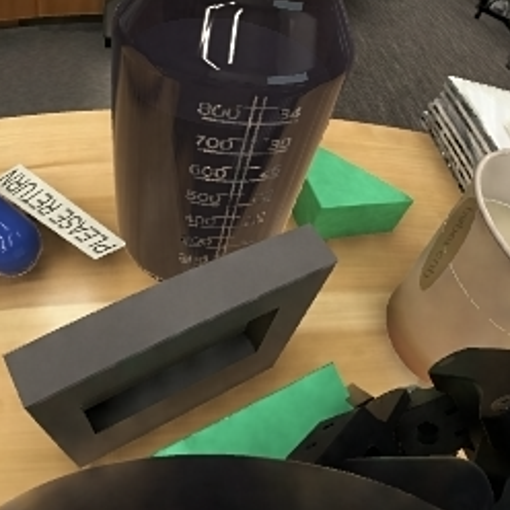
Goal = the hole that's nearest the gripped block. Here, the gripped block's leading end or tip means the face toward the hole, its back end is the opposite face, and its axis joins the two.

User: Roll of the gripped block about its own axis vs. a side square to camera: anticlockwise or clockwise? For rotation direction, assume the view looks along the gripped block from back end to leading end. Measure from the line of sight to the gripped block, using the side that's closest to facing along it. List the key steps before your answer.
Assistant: Across its leading end, its midline runs from x=148, y=460 to x=331, y=367
Square to the camera, that would run from x=143, y=461 to x=330, y=369
So it's rolled about 9° anticlockwise
So: Anticlockwise
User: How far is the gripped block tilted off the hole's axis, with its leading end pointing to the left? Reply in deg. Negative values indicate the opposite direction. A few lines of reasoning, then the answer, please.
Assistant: Leading end at x=237, y=416
10 mm back along its center line: x=249, y=442
If it were straight, that would be at x=252, y=440
The difference has a component of 2.6 px to the left
At about 2.9 px/mm, that's 2.6 / 2.9 = 0.9 mm
Its back end leans asin(0.9 / 10) = 5° that way, so its leading end points to the right
So: -5
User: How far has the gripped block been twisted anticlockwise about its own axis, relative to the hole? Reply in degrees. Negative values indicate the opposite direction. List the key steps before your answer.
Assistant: Across its leading end, its midline runs from x=148, y=460 to x=331, y=367
Matched to the hole, that would run from x=140, y=460 to x=323, y=376
So it's rolled about 25° anticlockwise
So: 25
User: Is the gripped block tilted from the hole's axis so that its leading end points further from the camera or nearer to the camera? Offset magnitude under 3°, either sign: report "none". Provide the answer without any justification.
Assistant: Nearer
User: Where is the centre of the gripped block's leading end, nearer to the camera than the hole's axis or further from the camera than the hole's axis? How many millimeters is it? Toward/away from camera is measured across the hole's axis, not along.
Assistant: Can't tell exactly from this view: somewhere between 12.0 mm nearer and 0.0 mm. I'd look again from closer, or from another side.
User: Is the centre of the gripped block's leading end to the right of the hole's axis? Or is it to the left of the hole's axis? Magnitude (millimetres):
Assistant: Right, 9.1 mm
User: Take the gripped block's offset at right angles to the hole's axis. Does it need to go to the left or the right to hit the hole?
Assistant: left
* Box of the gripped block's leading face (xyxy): [128, 361, 332, 465]
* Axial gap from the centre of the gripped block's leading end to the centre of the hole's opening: 25.7 mm
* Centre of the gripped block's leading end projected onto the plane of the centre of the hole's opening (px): x=200, y=355
